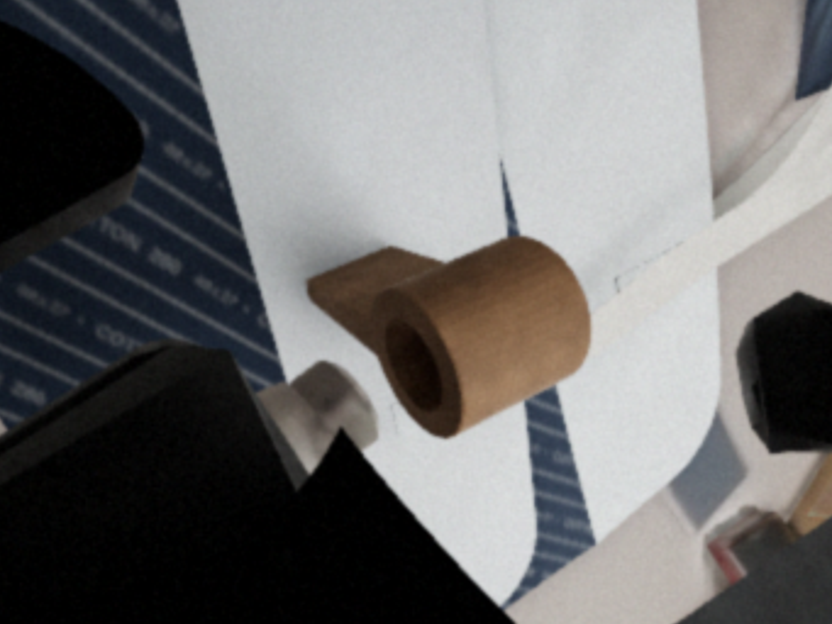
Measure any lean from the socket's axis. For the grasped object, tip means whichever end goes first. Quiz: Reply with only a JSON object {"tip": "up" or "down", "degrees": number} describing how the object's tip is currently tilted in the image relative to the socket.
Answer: {"tip": "up", "degrees": 10}
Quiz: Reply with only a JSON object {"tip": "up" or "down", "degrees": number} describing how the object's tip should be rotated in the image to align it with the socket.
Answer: {"tip": "down", "degrees": 10}
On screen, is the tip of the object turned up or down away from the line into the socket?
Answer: up
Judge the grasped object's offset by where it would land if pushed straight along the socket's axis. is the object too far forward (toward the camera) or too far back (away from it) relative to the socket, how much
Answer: too far forward, 17.8 mm
